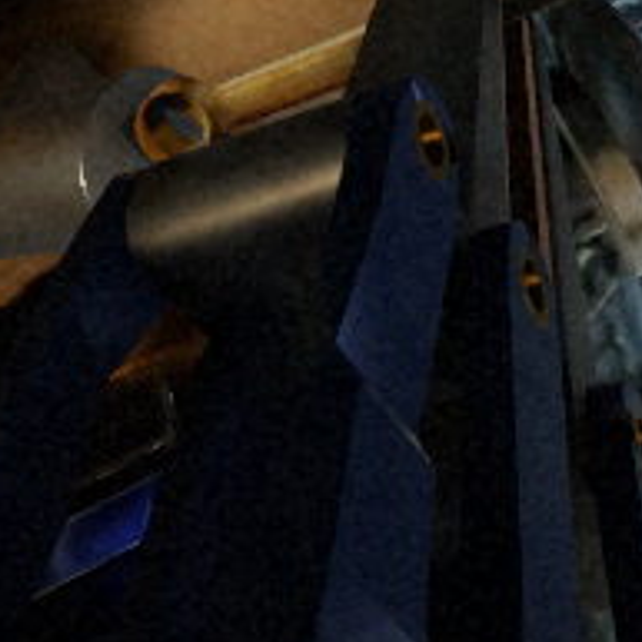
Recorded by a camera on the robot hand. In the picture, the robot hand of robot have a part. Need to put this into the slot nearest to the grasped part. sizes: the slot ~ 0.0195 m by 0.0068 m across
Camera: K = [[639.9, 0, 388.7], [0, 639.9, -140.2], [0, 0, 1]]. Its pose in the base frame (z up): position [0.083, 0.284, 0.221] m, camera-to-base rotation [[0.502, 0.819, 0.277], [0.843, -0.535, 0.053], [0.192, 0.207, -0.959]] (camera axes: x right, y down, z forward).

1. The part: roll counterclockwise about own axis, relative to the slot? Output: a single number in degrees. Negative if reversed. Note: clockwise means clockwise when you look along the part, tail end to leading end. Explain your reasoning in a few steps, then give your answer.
Across its leading end, its midline runs from (136, 118) to (162, 158)
Matched to the slot, that would run from (134, 121) to (164, 155)
So it's rolled about 9° clockwise
Answer: -9
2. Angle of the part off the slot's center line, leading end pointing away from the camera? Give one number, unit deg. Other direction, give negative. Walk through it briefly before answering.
Leading end at (149, 138)
50 mm back along its center line: (347, 59)
If it were straight, that would be at (333, 95)
The difference has a component of 24.8 px away from the camera
At about 3.26 px/mm, that's 24.8 / 3.26 = 7.6 mm
Its tail end leans asin(7.6 / 50) = 9° that way, so its leading end points toward the camera
Answer: -9
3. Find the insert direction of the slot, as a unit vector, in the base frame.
[0.00, -0.86, -0.52]
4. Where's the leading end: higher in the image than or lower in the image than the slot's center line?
Higher
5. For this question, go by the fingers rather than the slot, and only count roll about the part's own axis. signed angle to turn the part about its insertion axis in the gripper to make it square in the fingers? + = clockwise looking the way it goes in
-10°
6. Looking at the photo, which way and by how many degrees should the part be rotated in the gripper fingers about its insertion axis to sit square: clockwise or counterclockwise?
counterclockwise, 10°
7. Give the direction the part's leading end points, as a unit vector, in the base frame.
[-0.01, -0.94, -0.34]
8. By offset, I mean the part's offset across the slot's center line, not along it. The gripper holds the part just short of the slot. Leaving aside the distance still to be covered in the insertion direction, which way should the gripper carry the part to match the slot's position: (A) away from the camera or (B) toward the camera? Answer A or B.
A
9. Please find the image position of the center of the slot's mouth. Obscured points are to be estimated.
(155, 147)
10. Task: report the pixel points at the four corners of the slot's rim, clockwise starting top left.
(137, 105), (188, 164), (172, 190), (118, 129)
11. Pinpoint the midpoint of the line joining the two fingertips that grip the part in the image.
(461, 17)
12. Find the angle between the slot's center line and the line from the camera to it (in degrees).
38°
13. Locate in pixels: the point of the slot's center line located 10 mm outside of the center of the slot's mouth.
(185, 140)
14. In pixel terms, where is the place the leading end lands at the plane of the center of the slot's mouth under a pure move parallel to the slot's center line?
(130, 143)
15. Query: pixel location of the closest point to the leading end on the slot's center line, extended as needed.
(174, 143)
